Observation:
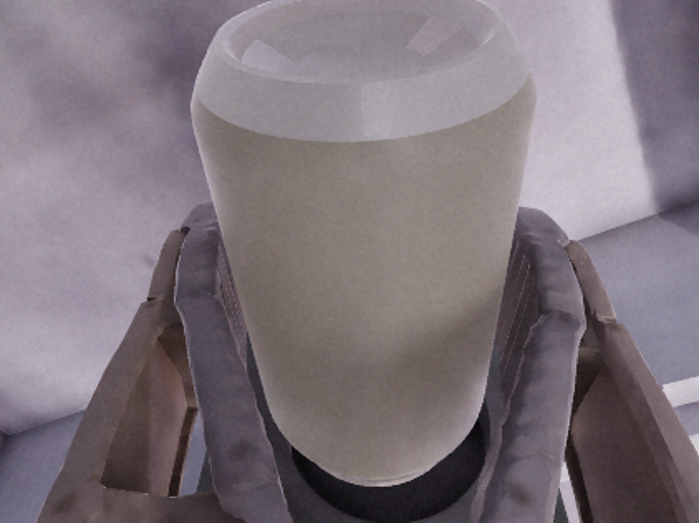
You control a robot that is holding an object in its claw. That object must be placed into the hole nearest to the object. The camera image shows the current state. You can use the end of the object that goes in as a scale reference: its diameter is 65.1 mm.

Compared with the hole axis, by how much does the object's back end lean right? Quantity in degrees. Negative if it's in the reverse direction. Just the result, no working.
0

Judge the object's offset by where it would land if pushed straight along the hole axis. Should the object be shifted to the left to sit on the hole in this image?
No

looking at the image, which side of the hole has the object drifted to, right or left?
left

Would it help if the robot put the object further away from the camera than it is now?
Yes

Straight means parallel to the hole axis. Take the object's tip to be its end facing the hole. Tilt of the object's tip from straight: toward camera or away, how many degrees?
Toward, 2°

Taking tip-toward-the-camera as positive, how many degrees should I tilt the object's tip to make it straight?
-2 degrees

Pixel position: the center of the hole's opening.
x=385, y=411

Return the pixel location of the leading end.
x=374, y=400

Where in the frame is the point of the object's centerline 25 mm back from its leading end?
x=372, y=353

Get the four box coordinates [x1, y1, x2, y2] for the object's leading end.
[291, 333, 459, 488]

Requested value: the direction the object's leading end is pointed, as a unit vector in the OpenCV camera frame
[0.07, 0.80, 0.60]

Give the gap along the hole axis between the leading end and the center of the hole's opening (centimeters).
1.28

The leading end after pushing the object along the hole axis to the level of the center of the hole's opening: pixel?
x=375, y=421

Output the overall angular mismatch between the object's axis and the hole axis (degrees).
2
